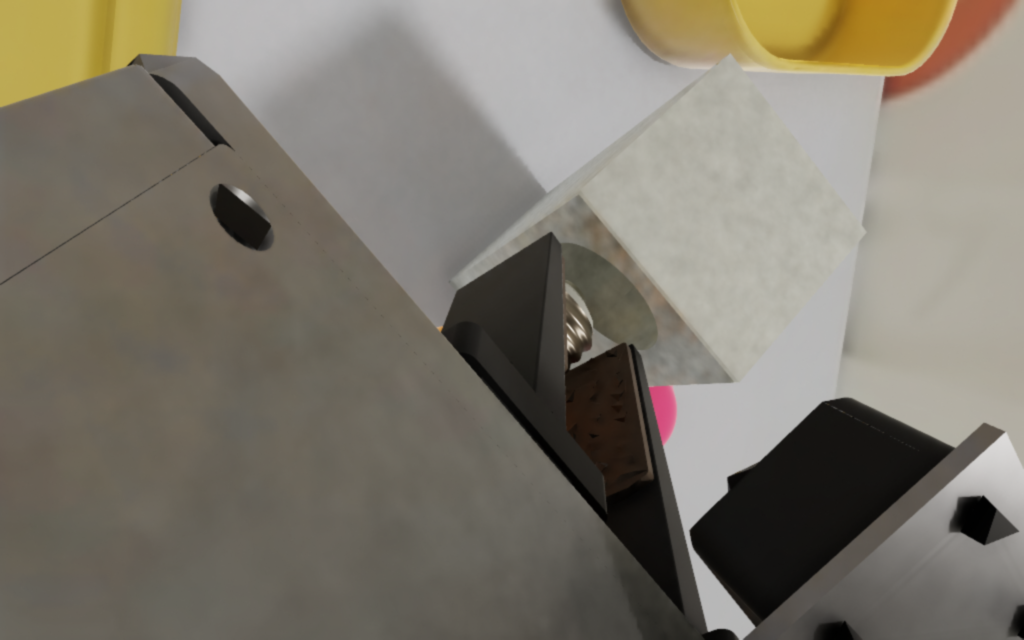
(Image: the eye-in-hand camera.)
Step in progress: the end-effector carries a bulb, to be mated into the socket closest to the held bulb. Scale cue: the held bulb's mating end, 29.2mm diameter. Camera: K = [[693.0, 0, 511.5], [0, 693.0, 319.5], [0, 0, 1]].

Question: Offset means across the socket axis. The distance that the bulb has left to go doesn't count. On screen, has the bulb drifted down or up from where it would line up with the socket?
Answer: Up
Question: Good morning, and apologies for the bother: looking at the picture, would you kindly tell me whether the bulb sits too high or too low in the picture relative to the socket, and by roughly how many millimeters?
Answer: Too high, by 6 mm
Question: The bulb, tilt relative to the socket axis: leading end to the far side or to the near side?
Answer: near side
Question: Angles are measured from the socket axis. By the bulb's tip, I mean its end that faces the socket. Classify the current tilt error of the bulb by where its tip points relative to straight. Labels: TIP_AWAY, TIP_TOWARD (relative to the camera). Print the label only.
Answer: TIP_TOWARD
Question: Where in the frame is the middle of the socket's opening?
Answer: [600, 298]
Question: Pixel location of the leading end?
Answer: [576, 289]
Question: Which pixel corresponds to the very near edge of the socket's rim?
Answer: [625, 275]
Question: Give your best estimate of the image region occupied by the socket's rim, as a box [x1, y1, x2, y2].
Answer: [548, 242, 657, 350]
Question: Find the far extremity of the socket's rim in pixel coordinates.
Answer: [580, 316]
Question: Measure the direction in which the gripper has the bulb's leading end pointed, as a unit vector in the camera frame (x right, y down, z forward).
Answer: [0.70, -0.68, 0.23]
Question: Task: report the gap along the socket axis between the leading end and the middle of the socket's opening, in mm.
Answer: 3 mm
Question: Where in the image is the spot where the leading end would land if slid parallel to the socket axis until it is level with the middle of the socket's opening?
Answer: [584, 281]
